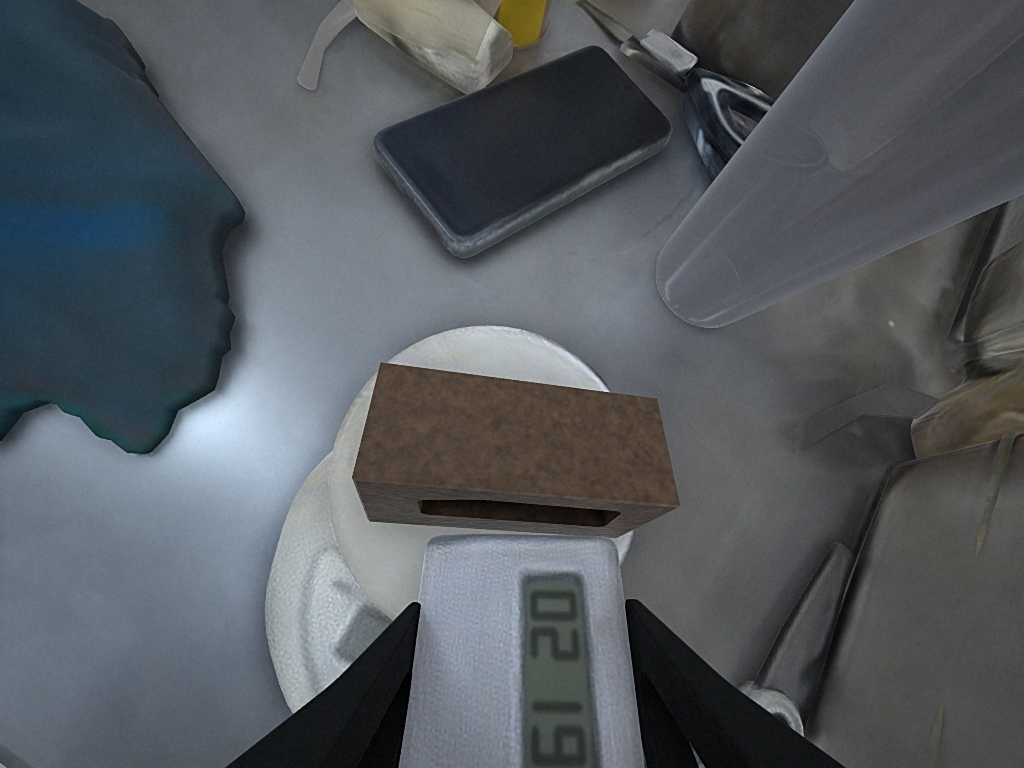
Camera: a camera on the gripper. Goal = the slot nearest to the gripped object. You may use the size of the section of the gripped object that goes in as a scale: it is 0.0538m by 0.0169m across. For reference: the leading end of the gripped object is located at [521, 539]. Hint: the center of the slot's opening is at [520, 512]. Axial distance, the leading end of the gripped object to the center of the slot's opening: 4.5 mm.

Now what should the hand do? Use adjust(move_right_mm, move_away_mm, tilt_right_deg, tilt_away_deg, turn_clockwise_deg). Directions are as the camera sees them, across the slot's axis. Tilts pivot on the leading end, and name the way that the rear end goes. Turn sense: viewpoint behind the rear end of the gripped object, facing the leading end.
adjust(-0.4, -10.9, 0, 0, 12)

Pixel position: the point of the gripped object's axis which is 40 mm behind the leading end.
[521, 721]

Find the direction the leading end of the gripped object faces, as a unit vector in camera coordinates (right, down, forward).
[0.02, -0.83, 0.55]

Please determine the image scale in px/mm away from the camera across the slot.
1.0

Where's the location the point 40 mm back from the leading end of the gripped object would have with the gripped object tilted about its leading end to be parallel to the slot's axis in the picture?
[521, 721]
